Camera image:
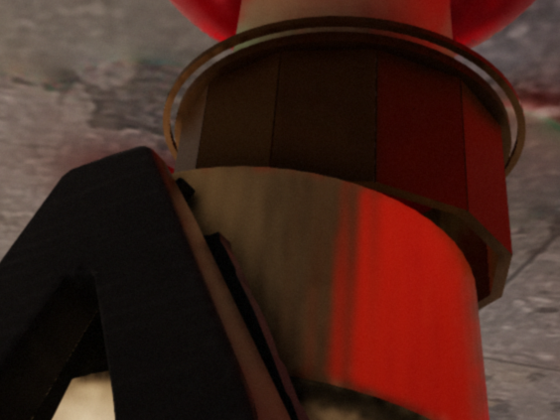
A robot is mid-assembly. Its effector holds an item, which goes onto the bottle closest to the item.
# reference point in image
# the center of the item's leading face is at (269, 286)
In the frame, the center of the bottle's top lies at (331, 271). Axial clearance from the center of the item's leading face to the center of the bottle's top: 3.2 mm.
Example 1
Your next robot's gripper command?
Tilt the item's back end 5 degrees farther from the camera, pivoting on its leading end. Move the item 7.3 mm right and 0.9 mm farther from the camera. Then push it straight on.
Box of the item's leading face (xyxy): [76, 163, 476, 373]
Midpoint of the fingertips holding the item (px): (243, 303)
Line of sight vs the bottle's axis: 64 degrees
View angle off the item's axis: 60 degrees
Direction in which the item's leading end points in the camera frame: [0.14, -0.77, 0.62]
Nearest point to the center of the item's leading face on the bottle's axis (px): (330, 295)
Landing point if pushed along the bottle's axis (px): (271, 262)
